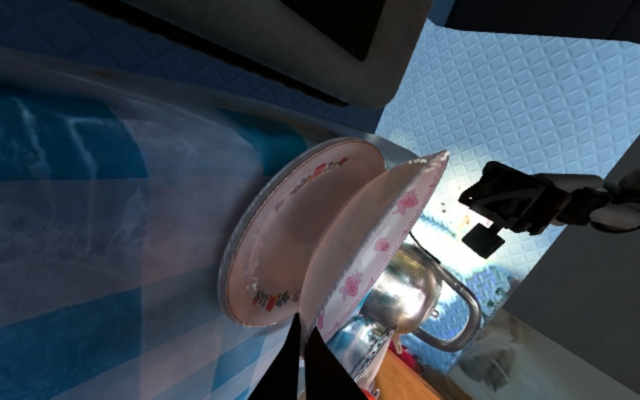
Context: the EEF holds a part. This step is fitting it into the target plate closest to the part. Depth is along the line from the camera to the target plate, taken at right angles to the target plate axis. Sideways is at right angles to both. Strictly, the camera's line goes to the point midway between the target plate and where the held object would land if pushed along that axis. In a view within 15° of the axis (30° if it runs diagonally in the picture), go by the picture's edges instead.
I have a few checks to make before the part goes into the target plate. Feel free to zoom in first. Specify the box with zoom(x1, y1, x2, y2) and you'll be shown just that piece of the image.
zoom(120, 20, 470, 370)
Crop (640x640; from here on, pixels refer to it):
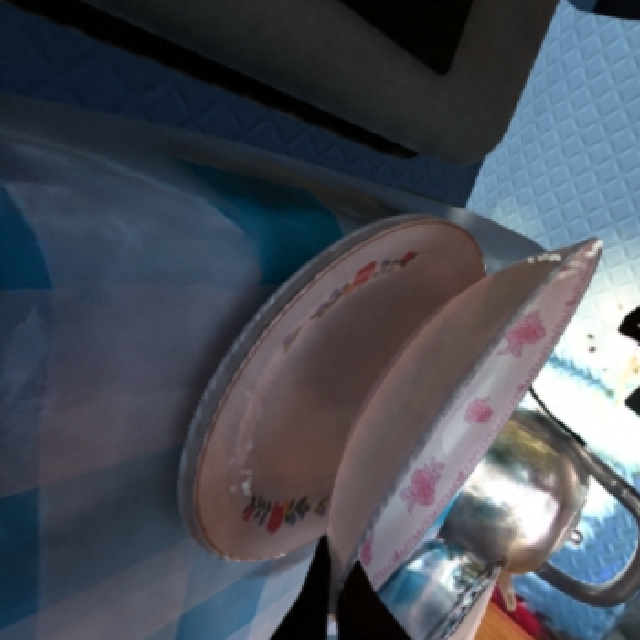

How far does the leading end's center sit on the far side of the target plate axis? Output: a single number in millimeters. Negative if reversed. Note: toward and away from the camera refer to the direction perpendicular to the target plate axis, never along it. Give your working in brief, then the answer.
Leading end at (417, 387), target plate at (372, 407)
Gap along the axis ≈ 10.3 mm
Pushed straight in, it lands at (401, 376)
Its miss has a component of 5.1 px to the far side
Scale that way ≈ 0.92 px/mm
Offset = 5.1 / 0.92 = 5.5 mm
Answer: +5.5

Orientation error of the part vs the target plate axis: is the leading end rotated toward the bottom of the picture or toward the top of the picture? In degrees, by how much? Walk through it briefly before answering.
Leading end at (417, 387)
30 mm back along its center line: (472, 427)
If it were straight, that would be at (471, 425)
The difference has a component of 0.8 px toward the bottom of the picture
At about 2.33 px/mm, that's 0.8 / 2.33 = 0.3 mm
Its tail end leans asin(0.3 / 30) = 1° that way, so its leading end points toward the top of the picture
Answer: up, 1°

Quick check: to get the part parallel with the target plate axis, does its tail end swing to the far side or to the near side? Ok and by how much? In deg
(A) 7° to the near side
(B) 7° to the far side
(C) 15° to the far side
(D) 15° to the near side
A

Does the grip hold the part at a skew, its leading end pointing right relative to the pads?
no

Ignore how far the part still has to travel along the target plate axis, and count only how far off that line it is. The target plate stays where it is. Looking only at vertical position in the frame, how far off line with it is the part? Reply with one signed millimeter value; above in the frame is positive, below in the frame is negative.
+19.7 mm

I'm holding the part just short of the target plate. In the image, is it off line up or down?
up
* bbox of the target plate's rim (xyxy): [208, 240, 474, 554]
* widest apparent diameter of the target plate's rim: 373 px
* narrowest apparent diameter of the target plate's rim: 174 px
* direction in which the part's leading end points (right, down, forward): [-0.74, -0.51, 0.44]
